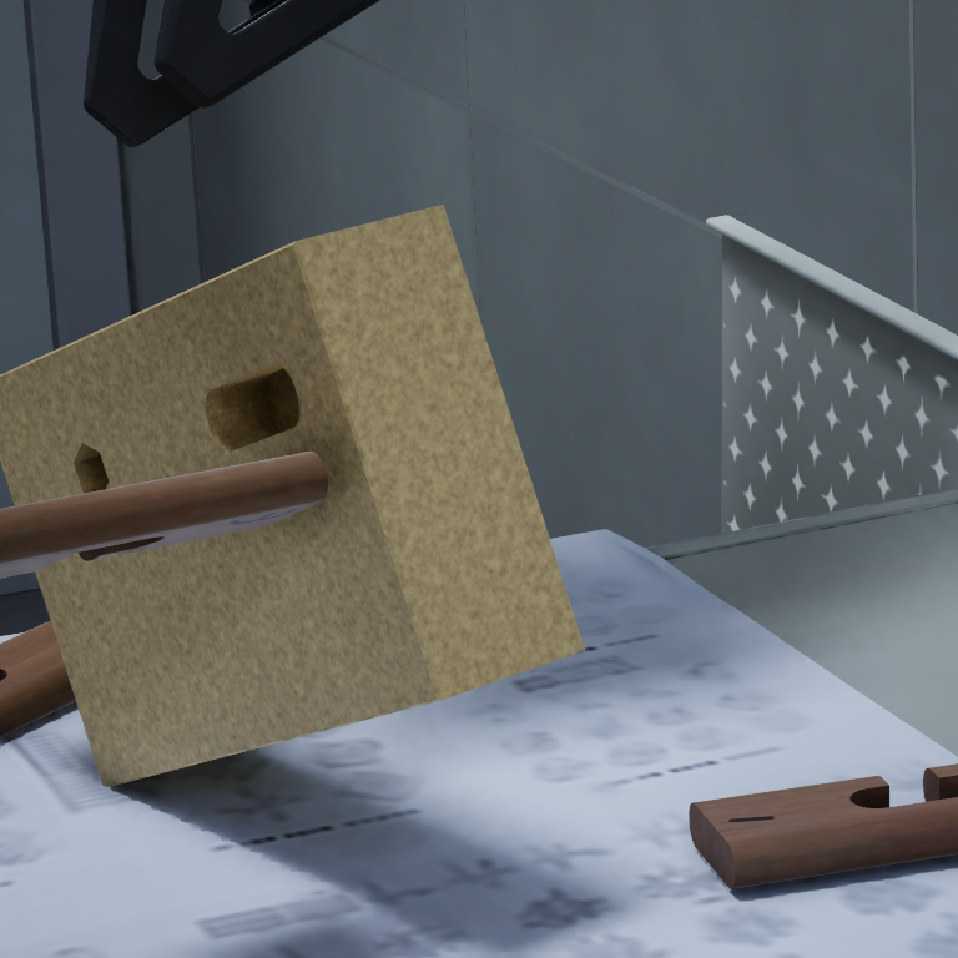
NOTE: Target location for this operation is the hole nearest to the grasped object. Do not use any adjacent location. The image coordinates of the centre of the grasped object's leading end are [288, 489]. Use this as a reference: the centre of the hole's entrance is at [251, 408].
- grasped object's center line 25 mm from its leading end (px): [174, 510]
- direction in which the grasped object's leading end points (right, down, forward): [0.81, -0.16, 0.56]
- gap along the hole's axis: 6 mm
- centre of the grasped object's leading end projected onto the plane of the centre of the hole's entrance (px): [314, 481]
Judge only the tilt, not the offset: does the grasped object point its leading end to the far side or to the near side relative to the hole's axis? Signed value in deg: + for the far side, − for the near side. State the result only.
-3
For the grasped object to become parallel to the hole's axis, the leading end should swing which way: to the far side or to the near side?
far side
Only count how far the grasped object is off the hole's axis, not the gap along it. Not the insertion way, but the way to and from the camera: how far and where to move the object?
14 mm farther from the camera
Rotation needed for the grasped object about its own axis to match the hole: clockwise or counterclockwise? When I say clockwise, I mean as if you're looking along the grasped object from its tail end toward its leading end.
clockwise
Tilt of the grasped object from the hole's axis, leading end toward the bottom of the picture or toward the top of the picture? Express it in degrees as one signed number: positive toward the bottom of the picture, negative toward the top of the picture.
5
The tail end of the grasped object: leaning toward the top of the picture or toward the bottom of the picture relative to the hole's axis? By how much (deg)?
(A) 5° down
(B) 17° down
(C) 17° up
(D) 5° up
D
